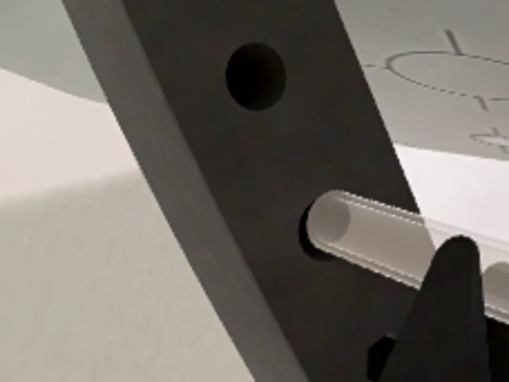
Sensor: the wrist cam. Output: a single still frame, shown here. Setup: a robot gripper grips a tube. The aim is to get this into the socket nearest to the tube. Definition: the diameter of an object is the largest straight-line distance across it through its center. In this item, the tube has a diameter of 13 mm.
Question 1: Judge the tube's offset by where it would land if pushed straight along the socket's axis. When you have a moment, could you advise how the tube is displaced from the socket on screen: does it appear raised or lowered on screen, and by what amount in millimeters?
Raised, 2 mm
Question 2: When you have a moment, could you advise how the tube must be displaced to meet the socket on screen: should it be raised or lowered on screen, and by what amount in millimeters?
Lowered, 2 mm
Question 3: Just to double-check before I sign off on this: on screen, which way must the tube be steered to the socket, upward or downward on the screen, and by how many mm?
Downward, 2 mm
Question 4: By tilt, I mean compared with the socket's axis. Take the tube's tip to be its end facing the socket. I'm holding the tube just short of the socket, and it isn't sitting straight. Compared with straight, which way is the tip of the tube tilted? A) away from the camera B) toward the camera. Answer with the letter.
B
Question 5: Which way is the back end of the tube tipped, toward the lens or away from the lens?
Away from the lens
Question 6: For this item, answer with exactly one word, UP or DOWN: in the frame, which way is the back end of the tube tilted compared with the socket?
DOWN
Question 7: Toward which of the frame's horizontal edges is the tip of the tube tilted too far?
Toward the top edge
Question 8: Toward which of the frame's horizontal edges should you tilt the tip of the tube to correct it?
Toward the bottom edge
